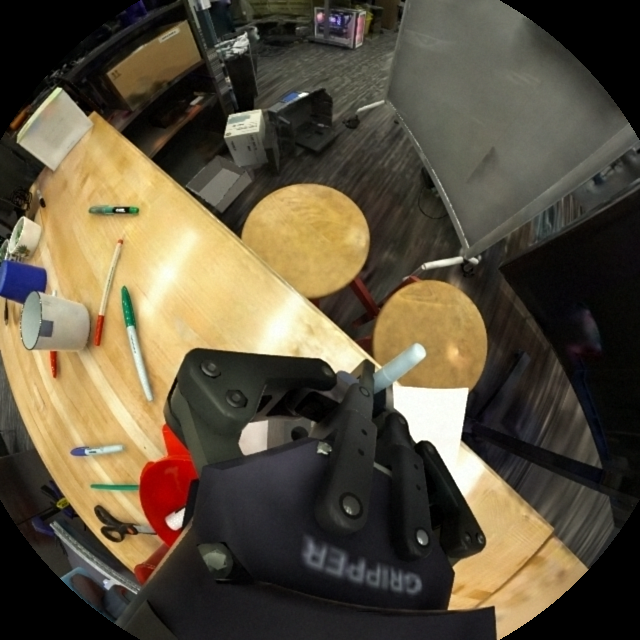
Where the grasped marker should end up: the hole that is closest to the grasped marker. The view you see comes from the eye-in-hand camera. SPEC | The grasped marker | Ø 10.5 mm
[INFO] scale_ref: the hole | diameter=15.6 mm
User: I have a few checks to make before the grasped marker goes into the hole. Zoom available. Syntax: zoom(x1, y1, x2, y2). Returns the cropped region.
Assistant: zoom(260, 390, 360, 490)
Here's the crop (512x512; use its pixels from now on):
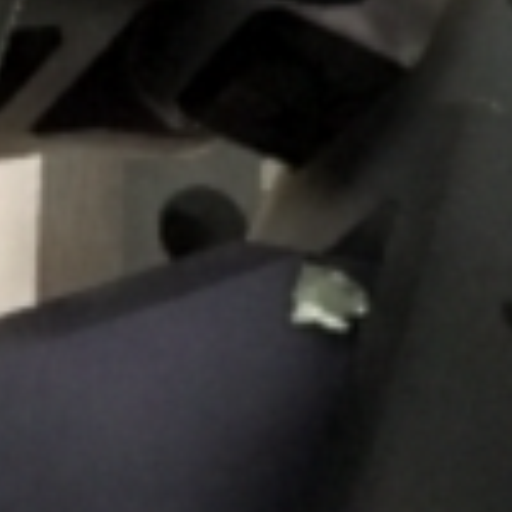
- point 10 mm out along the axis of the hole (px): (233, 218)
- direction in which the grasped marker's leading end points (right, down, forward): [-0.48, 0.61, 0.63]
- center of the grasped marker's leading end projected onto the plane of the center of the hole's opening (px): (209, 217)
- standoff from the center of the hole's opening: 18.9 mm

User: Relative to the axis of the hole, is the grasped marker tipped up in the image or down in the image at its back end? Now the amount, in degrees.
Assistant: Unclear from this view: probably between 17.0 deg up and 20.0 deg down. I'd look again from closer, or from another side.
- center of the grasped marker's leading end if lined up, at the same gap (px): (260, 204)
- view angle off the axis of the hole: 28.3 deg

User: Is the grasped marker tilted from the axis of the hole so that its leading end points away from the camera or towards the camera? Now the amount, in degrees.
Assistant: Can't tell exactly from this view: probably between 12.0 deg towards and 25.0 deg away. I'd look again from closer, or from another side.
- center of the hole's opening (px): (204, 232)
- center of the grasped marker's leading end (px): (265, 188)
